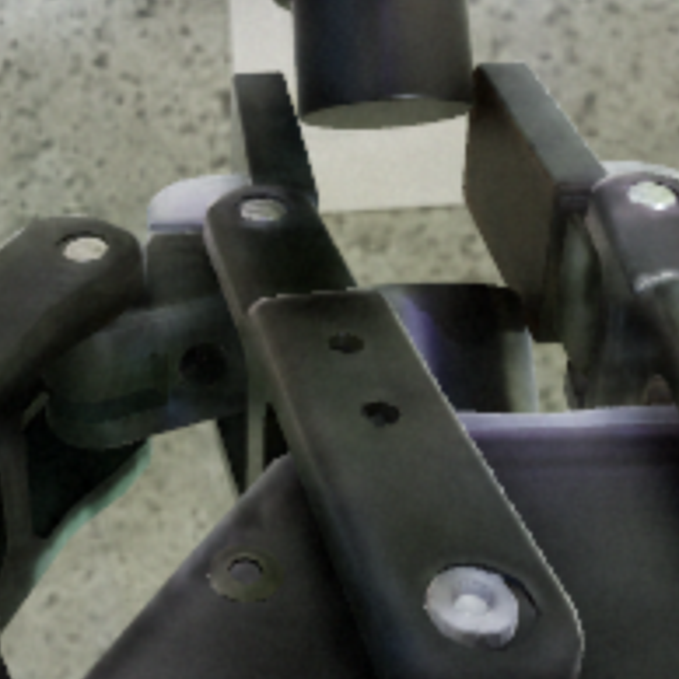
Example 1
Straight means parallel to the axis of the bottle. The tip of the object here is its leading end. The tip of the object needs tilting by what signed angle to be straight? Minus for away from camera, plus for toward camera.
+7°
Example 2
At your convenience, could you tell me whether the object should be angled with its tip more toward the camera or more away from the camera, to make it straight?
Toward
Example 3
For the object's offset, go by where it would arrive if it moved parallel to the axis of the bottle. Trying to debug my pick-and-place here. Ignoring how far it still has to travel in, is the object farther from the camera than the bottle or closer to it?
Closer
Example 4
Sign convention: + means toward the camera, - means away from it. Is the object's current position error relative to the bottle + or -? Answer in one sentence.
The error is +.
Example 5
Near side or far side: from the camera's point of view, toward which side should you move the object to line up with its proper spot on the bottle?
Far side
